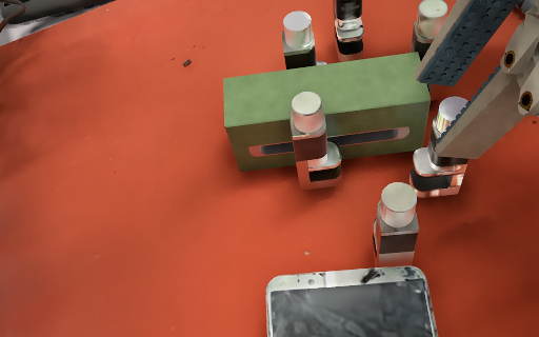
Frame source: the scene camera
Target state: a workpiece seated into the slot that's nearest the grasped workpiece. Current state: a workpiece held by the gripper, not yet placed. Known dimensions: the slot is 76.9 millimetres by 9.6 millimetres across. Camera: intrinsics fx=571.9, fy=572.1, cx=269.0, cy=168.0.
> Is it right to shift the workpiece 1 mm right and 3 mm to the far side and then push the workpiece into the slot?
Yes. It's already straight, so go ahead.
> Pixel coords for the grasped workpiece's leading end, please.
(344, 272)
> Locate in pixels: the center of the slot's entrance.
(328, 142)
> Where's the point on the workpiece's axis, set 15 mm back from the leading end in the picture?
(347, 302)
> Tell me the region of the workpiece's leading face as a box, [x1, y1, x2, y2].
[273, 264, 415, 279]
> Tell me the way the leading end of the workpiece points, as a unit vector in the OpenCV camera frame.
[-0.04, -0.85, 0.53]
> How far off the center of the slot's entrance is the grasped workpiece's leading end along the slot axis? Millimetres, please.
78 mm
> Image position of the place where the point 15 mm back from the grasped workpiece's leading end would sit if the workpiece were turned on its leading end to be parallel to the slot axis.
(348, 302)
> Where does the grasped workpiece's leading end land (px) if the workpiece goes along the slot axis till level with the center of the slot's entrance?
(325, 139)
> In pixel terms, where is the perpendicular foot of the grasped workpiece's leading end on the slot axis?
(347, 274)
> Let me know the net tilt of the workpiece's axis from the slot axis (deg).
2 degrees
